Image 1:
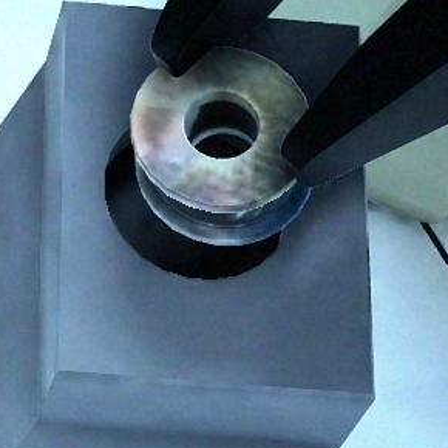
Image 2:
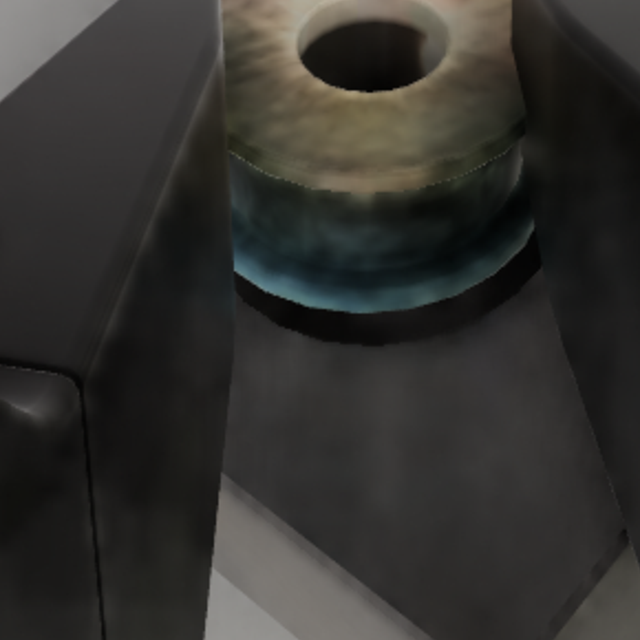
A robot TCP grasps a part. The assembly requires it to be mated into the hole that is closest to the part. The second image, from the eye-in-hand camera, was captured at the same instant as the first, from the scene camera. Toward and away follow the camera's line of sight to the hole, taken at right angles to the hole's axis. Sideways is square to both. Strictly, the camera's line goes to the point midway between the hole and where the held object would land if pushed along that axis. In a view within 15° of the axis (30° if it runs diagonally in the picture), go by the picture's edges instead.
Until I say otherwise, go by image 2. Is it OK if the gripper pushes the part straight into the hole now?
No. Swing the part's rear end 6° left and 5° towards the camera, pivoting on its leading end. Move the part 0.8 mm right and 2.7 mm away from the camera. Then slide it straight in.
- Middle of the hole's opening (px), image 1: [198, 191]
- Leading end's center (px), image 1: [223, 165]
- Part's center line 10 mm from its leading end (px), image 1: [228, 129]
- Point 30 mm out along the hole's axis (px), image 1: [247, 82]
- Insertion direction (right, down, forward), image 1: [-0.10, 0.44, 0.89]
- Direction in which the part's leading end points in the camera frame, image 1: [0.04, 0.45, 0.89]
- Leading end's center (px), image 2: [369, 177]
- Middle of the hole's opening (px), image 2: [384, 187]
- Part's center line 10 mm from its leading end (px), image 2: [361, 60]
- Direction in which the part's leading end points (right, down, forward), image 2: [0.09, 0.80, 0.59]
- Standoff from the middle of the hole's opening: 4.8 mm
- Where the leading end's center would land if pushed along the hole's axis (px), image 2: [380, 222]
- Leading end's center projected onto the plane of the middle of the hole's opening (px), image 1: [216, 182]
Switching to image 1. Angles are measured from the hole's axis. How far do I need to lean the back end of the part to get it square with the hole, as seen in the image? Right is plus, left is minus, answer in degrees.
8°
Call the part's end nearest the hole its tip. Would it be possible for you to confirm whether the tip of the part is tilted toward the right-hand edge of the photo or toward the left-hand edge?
It is tilted toward the right-hand edge.
